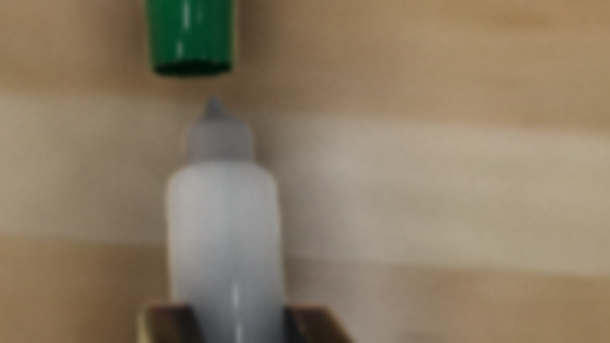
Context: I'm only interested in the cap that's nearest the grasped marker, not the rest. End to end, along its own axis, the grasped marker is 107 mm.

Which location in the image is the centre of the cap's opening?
(191, 69)

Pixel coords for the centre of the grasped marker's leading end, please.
(214, 95)

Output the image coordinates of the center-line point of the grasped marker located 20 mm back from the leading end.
(221, 206)

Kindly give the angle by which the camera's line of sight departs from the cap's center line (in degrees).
77

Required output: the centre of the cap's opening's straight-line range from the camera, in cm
19.1 cm

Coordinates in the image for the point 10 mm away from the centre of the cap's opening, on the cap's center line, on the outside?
(192, 124)

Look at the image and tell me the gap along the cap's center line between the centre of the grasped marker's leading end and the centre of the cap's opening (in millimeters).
5.8

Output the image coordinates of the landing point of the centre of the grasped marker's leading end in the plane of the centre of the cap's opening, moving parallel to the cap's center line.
(213, 62)

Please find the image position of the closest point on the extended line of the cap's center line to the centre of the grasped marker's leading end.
(192, 101)

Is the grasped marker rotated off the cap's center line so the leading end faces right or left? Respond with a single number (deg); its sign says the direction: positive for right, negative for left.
-2

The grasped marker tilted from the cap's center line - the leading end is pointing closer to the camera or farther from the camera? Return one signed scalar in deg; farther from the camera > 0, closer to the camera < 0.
14

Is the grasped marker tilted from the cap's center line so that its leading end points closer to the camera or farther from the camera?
farther

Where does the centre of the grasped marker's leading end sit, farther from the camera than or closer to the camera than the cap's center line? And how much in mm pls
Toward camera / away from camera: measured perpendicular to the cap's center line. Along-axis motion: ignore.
Can't tell exactly from this view: somewhere between 12.0 mm closer and 1.0 mm closer. I'd look again from closer, or from another side.
